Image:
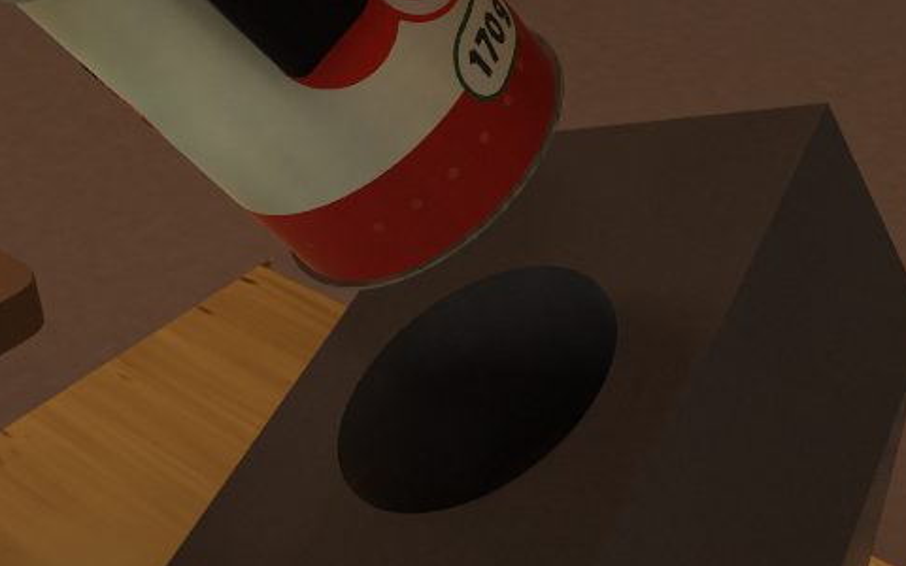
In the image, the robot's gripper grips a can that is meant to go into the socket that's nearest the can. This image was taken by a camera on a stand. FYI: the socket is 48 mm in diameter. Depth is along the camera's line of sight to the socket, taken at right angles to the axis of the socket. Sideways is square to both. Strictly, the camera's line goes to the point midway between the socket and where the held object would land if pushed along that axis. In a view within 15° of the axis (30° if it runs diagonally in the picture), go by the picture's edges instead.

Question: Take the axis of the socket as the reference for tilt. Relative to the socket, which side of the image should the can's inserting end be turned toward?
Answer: Left
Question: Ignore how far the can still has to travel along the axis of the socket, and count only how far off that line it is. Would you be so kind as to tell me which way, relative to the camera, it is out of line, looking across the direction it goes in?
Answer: Away from the camera
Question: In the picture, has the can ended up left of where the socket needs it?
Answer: No
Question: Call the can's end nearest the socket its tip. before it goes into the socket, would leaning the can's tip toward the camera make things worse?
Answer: no
